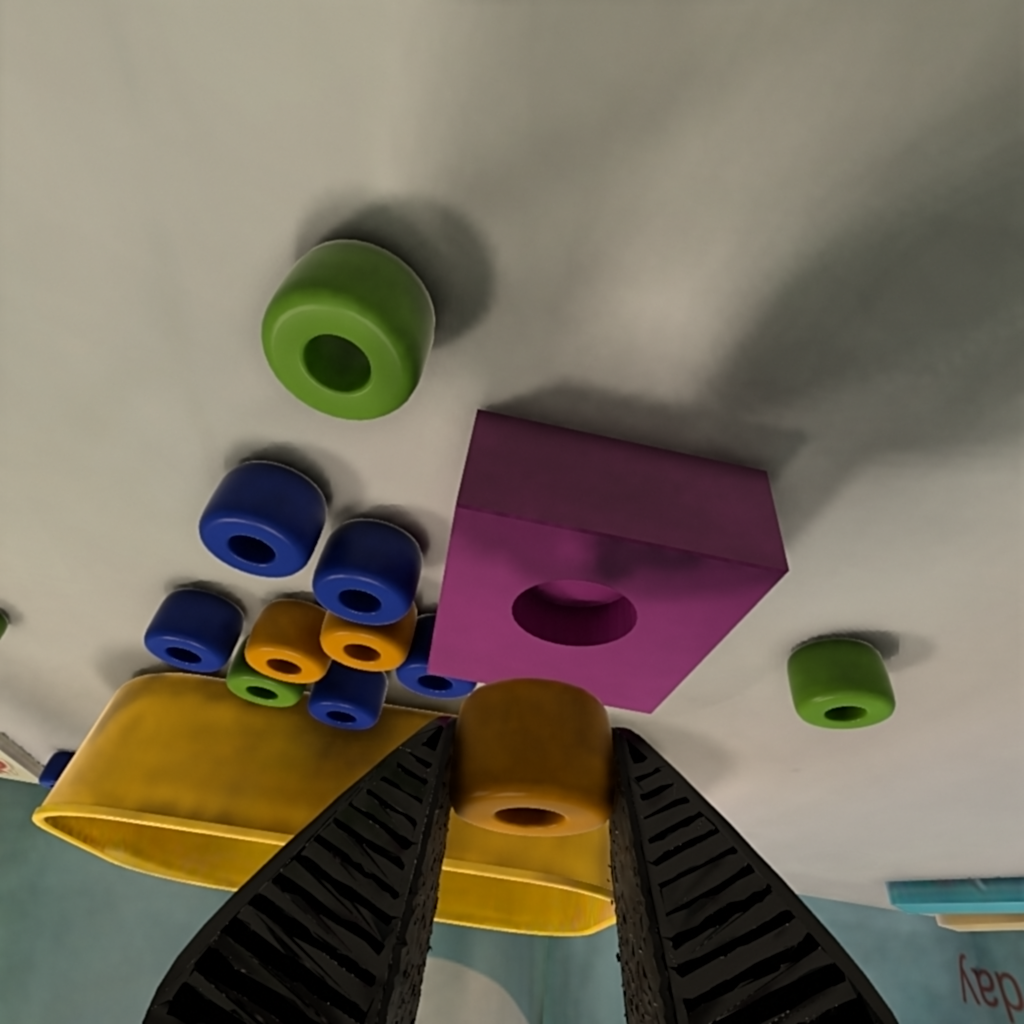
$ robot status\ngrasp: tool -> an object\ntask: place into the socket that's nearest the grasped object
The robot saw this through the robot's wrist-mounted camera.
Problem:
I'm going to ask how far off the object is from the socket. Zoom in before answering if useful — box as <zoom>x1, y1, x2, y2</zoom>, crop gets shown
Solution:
<zoom>220, 270, 820, 870</zoom>
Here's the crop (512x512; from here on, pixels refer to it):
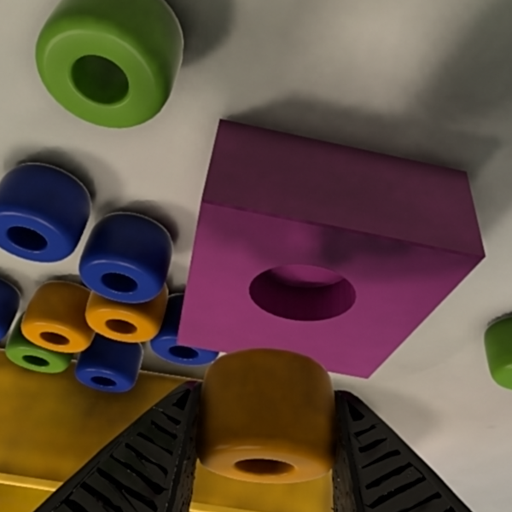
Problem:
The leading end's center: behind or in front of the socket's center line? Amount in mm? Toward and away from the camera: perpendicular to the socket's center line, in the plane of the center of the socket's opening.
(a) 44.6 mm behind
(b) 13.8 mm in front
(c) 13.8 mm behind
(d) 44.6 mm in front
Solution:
b
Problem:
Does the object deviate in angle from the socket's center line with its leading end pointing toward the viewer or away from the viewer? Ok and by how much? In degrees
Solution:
0°
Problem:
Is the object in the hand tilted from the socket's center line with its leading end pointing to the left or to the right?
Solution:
left
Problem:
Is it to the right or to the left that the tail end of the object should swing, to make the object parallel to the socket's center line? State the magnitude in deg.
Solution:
left, 3°
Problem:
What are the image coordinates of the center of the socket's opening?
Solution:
[301, 295]
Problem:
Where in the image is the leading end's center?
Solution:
[268, 372]
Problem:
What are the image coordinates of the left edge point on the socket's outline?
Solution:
[248, 290]
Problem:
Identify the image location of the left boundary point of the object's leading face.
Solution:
[207, 369]
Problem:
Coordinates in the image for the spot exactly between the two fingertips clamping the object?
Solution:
[267, 392]
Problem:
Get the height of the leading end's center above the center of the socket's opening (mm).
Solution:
28.2 mm
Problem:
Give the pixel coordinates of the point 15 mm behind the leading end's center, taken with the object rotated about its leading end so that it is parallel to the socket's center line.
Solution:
[261, 445]
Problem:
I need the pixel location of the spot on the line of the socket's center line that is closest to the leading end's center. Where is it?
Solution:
[296, 398]
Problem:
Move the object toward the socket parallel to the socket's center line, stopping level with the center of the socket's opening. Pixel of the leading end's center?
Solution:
[278, 264]
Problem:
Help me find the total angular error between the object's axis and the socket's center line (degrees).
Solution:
3°
